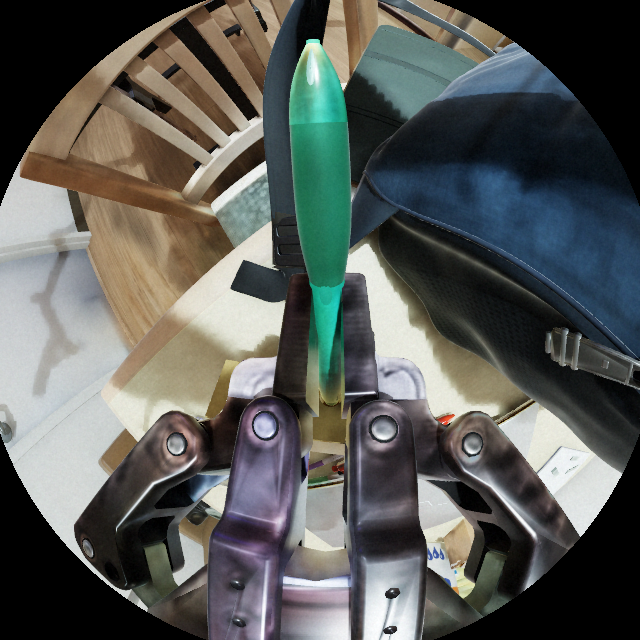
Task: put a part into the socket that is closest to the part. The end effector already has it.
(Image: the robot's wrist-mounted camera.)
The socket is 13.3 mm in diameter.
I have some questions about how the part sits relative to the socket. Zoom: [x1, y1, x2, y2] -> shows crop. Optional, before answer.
[280, 340, 380, 440]
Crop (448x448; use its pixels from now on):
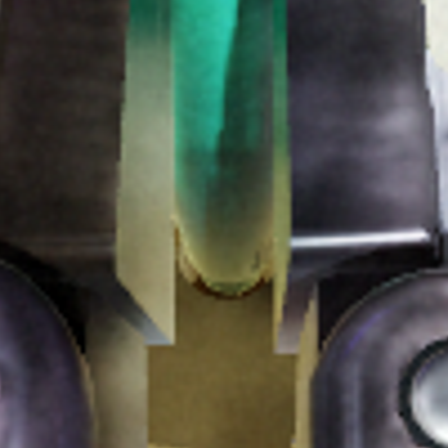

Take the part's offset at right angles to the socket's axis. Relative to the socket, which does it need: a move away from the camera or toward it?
away

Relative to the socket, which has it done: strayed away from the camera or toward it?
toward

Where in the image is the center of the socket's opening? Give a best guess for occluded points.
(228, 252)

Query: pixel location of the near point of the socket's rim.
(229, 299)

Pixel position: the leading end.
(230, 268)

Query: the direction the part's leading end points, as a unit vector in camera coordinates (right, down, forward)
[0.05, 0.66, 0.75]

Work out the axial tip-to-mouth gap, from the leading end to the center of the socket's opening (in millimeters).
4 mm

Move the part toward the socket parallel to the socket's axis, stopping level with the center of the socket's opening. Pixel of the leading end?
(230, 278)
